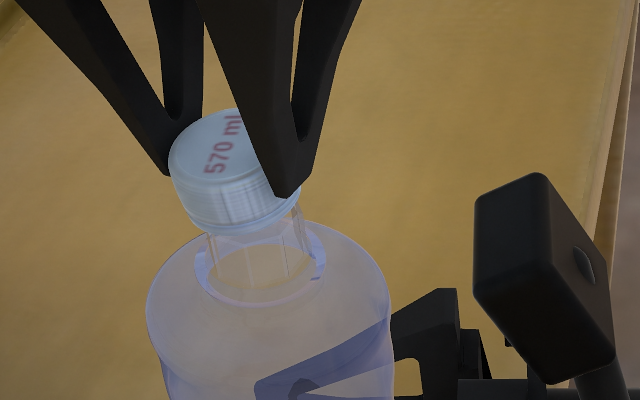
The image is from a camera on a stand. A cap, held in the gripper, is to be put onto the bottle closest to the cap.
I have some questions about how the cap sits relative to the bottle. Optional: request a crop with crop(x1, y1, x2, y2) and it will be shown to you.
crop(120, 70, 320, 270)
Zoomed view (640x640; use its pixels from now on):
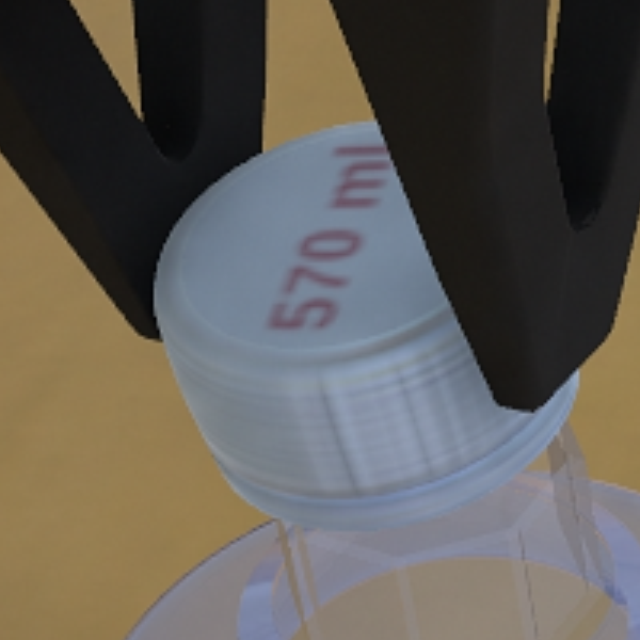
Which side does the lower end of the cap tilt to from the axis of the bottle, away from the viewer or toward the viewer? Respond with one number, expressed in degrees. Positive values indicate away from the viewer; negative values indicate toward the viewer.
2
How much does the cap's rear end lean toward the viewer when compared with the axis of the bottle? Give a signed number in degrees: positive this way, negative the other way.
2
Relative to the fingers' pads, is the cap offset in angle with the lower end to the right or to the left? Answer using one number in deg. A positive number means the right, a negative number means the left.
0
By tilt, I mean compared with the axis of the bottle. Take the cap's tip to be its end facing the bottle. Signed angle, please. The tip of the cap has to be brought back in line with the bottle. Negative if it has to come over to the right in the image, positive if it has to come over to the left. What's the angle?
6°
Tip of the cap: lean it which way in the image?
Left
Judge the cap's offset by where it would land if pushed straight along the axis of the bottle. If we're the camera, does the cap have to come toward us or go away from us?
toward us
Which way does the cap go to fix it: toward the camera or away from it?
Toward the camera, 3.0 mm.
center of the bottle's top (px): (422, 459)
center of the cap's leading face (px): (396, 402)
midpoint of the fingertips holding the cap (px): (373, 342)
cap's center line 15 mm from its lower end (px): (353, 268)
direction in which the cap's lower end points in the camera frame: [0.19, 0.73, 0.66]
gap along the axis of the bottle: 4.2 mm
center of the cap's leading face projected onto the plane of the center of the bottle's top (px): (403, 440)
